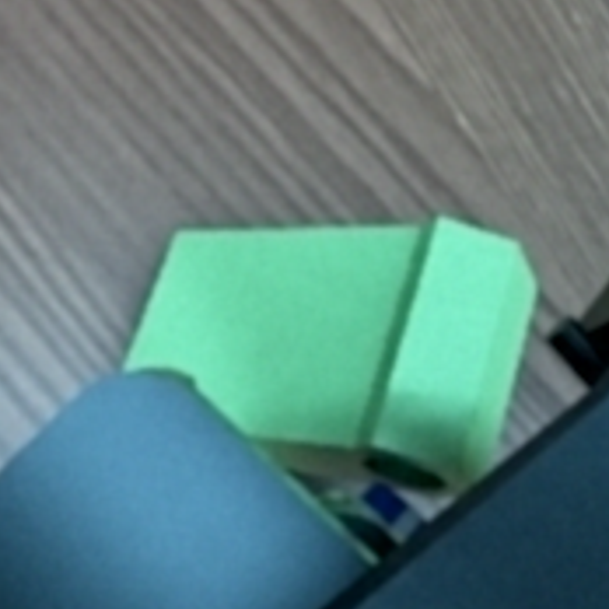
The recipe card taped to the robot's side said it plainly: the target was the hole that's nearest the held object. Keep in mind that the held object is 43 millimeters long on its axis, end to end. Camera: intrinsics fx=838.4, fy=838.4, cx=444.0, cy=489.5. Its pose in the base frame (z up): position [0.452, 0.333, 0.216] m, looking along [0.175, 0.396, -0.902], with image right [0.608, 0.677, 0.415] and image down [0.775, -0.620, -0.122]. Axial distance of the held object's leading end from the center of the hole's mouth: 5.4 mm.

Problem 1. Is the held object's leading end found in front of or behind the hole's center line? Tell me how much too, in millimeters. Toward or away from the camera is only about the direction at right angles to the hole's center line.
Can't tell exactly from this view: probably between 2.0 mm behind and 14.0 mm behind. I'd look again from closer, or from another side.

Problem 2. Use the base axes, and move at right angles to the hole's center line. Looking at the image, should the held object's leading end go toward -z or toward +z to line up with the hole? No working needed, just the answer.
+z

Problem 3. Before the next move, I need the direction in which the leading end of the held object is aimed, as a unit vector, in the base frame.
[-0.14, 0.97, 0.21]

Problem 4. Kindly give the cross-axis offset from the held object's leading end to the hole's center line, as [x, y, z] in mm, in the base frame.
[-3.4, -2.1, 4.7]

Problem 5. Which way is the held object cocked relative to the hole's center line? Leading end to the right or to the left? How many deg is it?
25.7° right

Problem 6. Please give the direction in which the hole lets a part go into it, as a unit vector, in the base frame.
[-0.53, 0.85, 0.00]
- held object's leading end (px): [406, 507]
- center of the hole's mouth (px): [404, 474]
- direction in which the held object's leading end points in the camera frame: [0.65, -0.74, 0.17]
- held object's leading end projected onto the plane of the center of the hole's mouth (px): [413, 483]
